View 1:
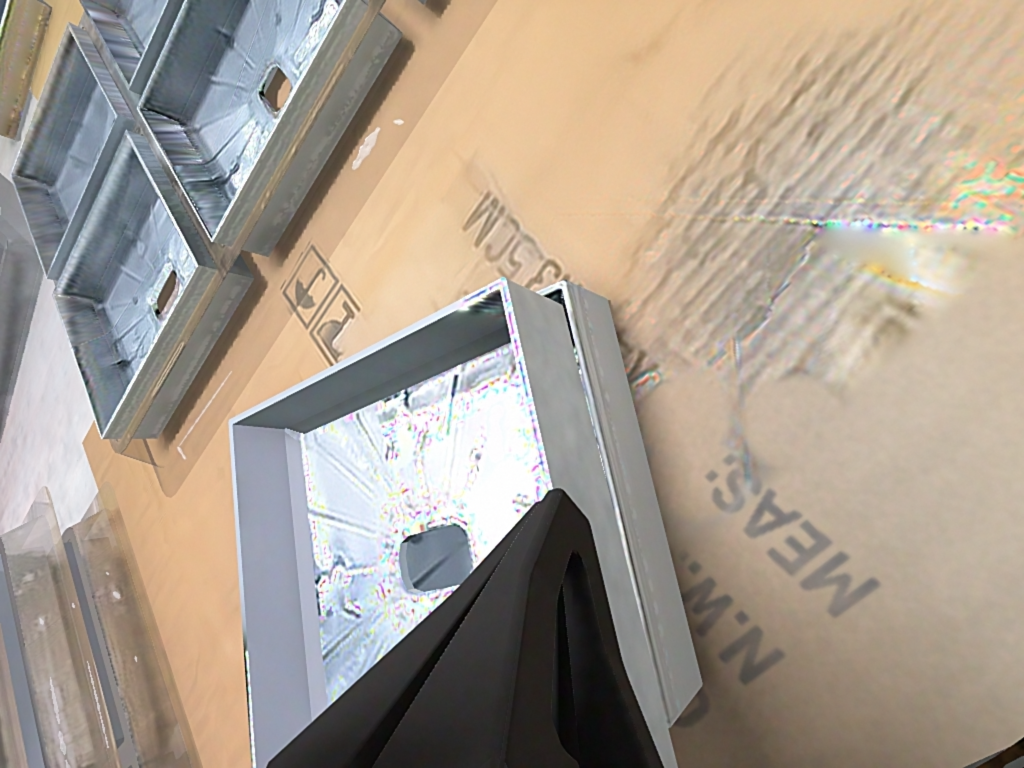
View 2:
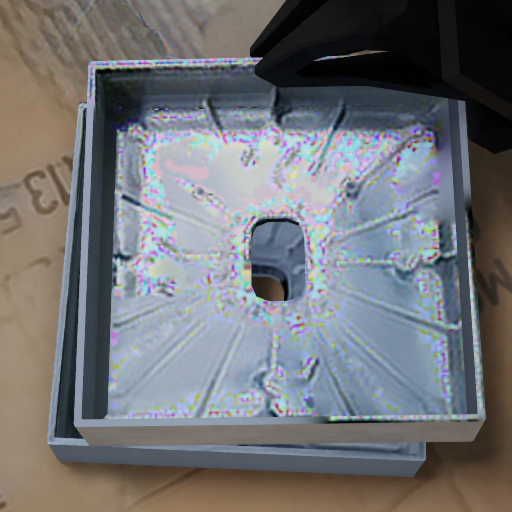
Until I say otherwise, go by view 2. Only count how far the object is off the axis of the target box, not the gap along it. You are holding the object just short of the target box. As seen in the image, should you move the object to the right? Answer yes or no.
No

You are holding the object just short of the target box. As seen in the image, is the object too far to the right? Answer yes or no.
Yes

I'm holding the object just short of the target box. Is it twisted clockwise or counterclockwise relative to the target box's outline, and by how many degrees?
Counterclockwise, 3 degrees.

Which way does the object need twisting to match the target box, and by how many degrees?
Clockwise, 3°

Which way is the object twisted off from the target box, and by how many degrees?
Counterclockwise, 3°

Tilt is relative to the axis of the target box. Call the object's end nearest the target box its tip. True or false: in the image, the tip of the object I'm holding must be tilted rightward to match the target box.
False

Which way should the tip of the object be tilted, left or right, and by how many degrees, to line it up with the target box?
Left, 4 degrees

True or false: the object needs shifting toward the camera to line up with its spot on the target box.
True
